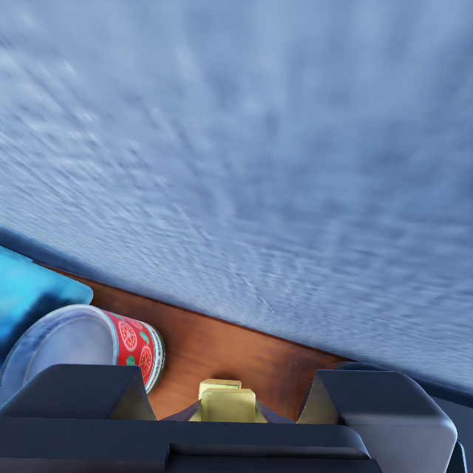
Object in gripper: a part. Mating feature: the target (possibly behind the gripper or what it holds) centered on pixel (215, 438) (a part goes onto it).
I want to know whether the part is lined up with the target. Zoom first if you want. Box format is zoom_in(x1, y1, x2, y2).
zoom_in(110, 263, 320, 473)
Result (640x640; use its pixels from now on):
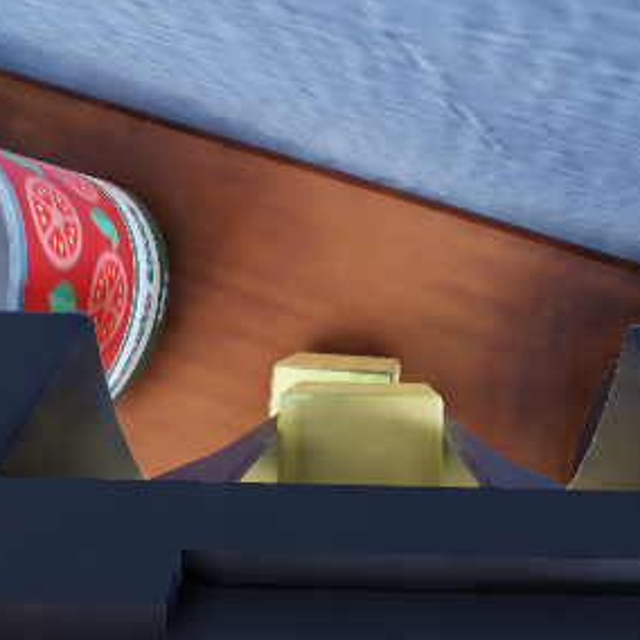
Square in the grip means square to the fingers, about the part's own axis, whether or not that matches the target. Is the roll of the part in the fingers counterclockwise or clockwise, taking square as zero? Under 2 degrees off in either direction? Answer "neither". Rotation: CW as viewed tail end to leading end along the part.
neither
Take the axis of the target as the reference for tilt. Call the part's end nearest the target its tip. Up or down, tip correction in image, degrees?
Up 3°
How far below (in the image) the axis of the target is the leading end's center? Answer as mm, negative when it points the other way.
-14.0
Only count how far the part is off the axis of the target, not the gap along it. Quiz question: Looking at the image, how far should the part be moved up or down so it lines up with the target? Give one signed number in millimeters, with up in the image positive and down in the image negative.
-14.0 mm
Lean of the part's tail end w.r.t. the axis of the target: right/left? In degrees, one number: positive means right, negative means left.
+5
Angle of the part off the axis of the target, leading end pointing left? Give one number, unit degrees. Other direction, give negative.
+5
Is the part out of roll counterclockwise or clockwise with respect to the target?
Counterclockwise
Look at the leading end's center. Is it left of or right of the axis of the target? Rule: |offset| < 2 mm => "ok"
Right
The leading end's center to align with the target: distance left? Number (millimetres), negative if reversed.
+10.3
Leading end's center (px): [361, 473]
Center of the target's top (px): [320, 535]
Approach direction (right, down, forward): [0.07, 0.48, 0.88]
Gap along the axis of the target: 17.0 mm
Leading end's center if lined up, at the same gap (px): [306, 564]
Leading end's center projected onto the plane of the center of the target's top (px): [368, 454]
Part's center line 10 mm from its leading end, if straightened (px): [355, 486]
